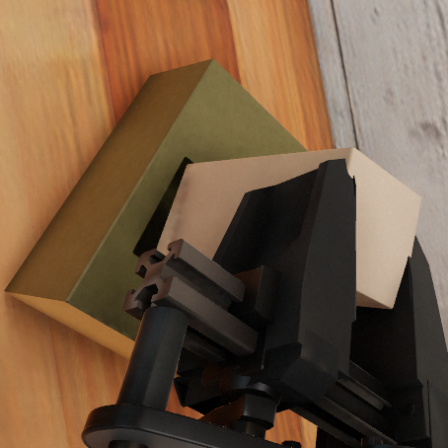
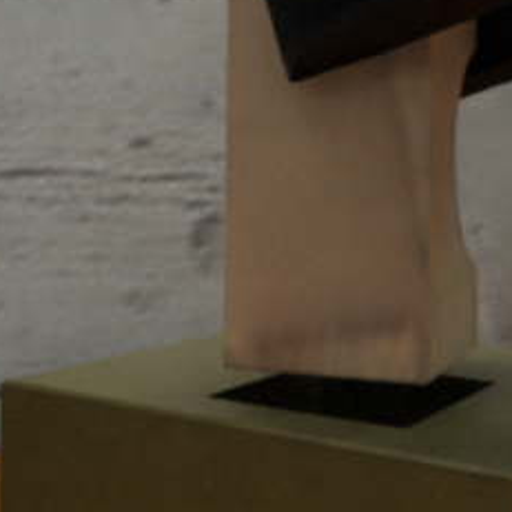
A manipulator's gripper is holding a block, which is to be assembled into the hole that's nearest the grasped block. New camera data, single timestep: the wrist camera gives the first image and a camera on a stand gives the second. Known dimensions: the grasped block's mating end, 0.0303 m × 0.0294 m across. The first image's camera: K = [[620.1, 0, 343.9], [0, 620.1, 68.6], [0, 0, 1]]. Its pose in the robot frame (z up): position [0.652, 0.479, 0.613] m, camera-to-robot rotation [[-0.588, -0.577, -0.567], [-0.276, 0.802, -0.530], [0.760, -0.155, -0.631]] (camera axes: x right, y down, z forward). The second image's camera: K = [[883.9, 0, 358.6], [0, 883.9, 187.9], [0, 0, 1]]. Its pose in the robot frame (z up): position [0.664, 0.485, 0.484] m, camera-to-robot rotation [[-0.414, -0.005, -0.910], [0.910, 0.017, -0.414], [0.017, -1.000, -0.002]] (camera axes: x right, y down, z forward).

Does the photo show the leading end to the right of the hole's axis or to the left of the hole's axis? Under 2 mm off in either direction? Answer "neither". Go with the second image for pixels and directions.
neither

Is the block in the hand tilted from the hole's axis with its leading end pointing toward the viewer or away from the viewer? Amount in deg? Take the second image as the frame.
0°

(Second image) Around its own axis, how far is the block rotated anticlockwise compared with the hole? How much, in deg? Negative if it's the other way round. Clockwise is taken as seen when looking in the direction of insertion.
9

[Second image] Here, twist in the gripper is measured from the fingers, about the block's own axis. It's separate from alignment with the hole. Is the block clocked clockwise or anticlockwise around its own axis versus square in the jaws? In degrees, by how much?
9° anticlockwise
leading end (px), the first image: (207, 230)
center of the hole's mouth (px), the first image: (197, 230)
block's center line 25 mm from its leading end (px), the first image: (265, 230)
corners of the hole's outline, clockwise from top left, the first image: (185, 155), (253, 212), (210, 305), (130, 251)
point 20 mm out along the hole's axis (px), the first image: (241, 230)
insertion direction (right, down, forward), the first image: [-0.76, 0.16, 0.63]
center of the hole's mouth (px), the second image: (357, 389)
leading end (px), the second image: (359, 357)
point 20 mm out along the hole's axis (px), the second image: (360, 254)
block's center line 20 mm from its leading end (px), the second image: (360, 223)
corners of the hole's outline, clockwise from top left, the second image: (204, 396), (325, 359), (497, 382), (403, 430)
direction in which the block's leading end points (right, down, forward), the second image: [-0.01, 1.00, 0.00]
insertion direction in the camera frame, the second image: [-0.02, 1.00, 0.00]
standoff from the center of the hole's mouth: 5 mm
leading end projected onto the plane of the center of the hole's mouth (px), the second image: (358, 388)
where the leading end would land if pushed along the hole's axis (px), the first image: (198, 230)
